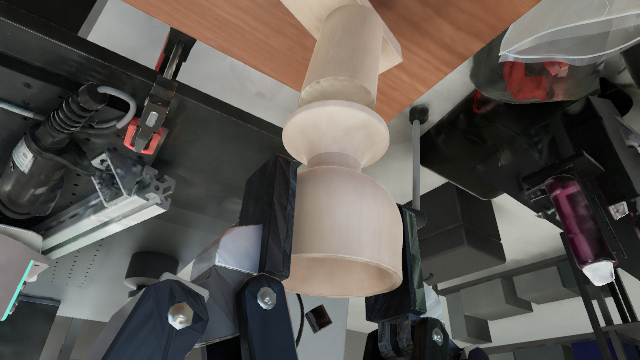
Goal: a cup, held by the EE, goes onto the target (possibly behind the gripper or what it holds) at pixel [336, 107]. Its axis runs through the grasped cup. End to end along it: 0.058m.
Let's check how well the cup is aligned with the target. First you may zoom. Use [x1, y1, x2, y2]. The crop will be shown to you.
[170, 40, 470, 340]
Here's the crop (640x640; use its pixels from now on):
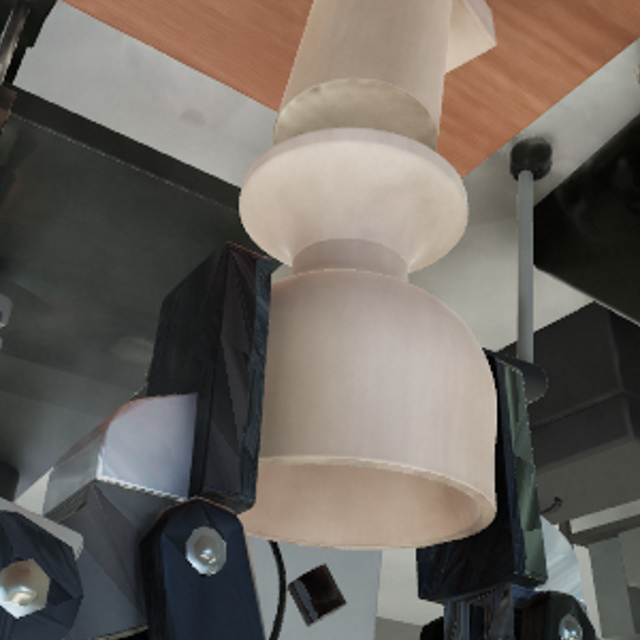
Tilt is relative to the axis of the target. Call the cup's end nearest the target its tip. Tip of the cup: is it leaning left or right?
Right.
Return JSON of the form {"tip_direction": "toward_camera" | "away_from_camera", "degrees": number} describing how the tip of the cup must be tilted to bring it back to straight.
{"tip_direction": "away_from_camera", "degrees": 3}
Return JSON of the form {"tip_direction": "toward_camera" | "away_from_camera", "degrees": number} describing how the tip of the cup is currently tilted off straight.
{"tip_direction": "toward_camera", "degrees": 3}
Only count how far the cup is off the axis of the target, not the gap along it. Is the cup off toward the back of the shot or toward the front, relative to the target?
Toward the back
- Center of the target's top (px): [354, 144]
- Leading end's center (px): [353, 201]
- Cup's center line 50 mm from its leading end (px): [339, 463]
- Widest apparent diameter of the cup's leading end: 225 px
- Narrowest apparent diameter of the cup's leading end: 138 px
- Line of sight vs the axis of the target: 46°
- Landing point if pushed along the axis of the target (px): [354, 152]
